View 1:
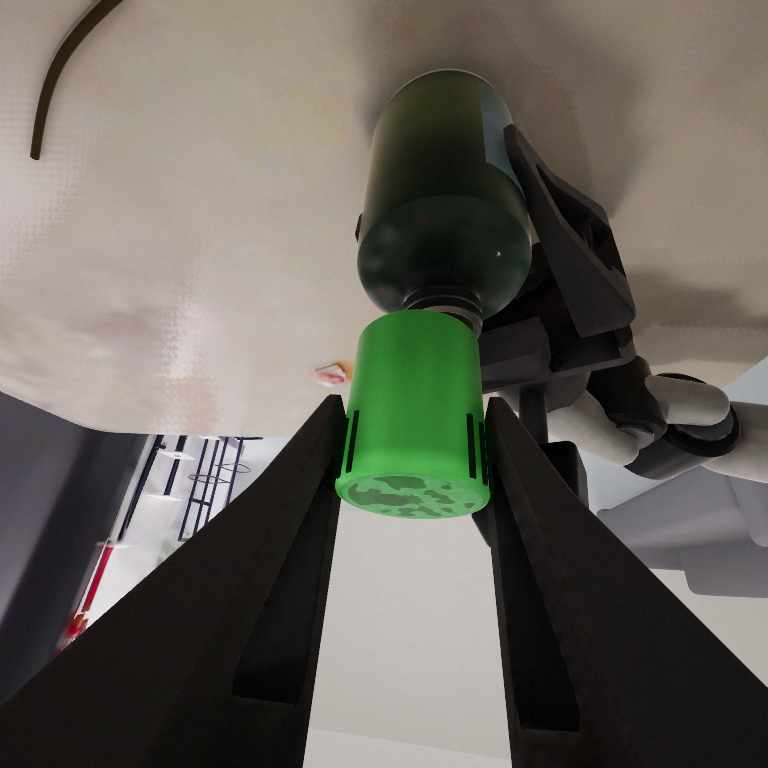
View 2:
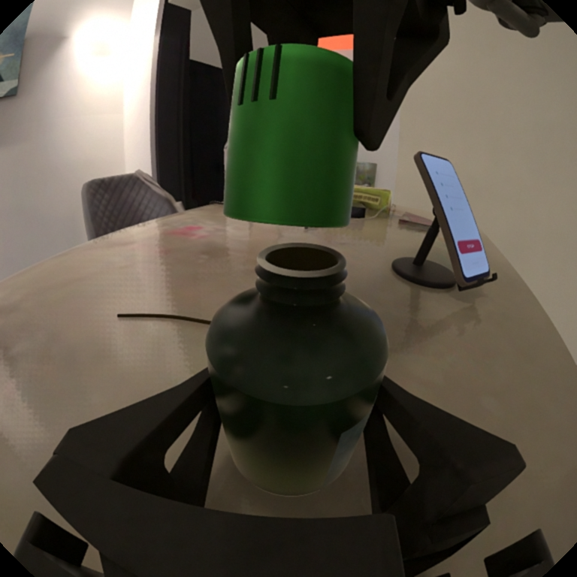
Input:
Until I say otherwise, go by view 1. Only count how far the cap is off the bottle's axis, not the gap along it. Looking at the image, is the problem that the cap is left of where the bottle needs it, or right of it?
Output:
It's left of it.
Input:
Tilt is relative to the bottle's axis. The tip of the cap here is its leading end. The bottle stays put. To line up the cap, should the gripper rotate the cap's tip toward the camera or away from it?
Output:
Rotate the tip 7° toward the camera.
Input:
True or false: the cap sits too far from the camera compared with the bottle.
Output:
False
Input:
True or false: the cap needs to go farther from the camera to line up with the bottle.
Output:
True
